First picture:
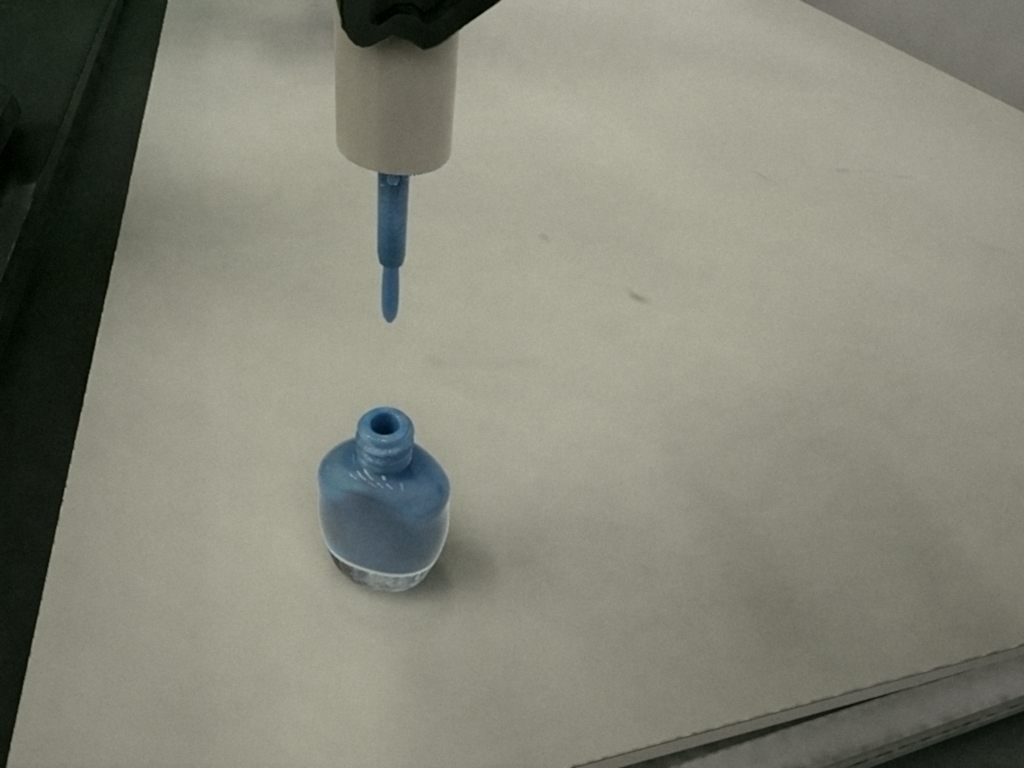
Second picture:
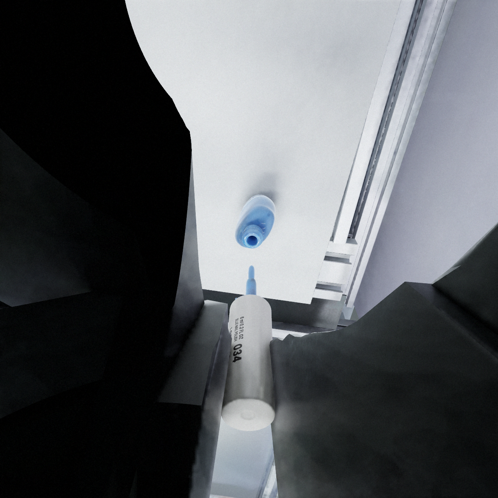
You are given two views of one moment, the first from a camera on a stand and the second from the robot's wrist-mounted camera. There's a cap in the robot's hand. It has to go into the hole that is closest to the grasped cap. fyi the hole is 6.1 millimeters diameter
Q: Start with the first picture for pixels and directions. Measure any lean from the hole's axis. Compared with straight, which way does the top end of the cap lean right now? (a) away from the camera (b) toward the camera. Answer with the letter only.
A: b
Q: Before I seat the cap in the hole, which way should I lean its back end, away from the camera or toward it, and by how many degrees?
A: Away from the camera, by 4 degrees.
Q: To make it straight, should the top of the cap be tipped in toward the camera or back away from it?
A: It should be tipped 4 degrees back away from the camera.
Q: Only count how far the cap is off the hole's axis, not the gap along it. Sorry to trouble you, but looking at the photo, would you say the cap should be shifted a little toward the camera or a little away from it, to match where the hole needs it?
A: away
